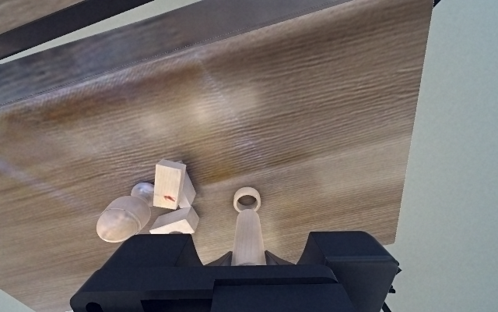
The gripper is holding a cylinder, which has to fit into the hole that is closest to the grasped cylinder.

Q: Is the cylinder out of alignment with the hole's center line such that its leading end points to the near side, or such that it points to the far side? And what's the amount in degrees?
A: 17 degrees to the far side
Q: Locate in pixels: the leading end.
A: [248, 219]
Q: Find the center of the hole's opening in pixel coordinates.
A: [247, 203]
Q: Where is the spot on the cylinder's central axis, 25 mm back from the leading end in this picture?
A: [248, 230]
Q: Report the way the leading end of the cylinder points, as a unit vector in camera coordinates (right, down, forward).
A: [-0.01, -0.10, 1.00]
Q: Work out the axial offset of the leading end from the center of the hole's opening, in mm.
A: 32.1
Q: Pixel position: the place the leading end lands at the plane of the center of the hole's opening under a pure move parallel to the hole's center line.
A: [247, 203]
